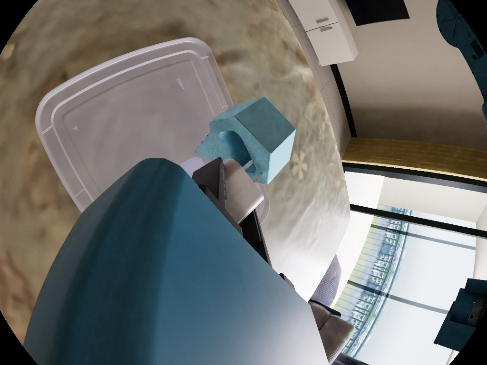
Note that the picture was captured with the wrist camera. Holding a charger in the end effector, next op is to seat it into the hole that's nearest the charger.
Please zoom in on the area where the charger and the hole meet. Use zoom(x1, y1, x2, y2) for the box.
zoom(200, 90, 340, 230)
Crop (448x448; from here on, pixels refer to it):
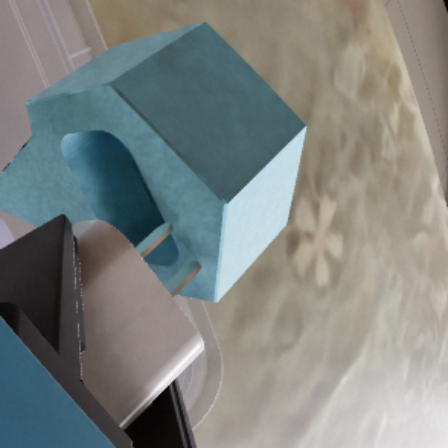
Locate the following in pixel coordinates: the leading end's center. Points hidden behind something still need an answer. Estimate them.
[184, 243]
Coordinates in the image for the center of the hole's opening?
[118, 201]
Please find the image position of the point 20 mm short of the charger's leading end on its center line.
[129, 296]
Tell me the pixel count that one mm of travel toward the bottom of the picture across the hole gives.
3.7
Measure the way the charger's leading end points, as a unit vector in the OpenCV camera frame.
[0.70, -0.67, 0.26]
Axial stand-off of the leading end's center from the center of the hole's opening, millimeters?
1.3 mm
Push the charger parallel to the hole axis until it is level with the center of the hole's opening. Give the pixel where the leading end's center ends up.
[187, 240]
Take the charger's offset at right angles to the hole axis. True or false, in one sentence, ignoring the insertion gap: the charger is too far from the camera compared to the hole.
False, it is not too far from the camera.
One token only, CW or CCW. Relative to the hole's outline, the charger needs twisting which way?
CW
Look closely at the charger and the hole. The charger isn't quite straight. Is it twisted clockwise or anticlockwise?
anticlockwise
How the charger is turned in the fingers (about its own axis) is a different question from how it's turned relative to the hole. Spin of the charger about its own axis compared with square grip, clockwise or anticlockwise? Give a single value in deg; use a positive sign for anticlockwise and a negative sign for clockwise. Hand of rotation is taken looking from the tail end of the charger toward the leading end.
12
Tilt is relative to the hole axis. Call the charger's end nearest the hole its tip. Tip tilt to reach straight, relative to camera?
11° away from the camera.
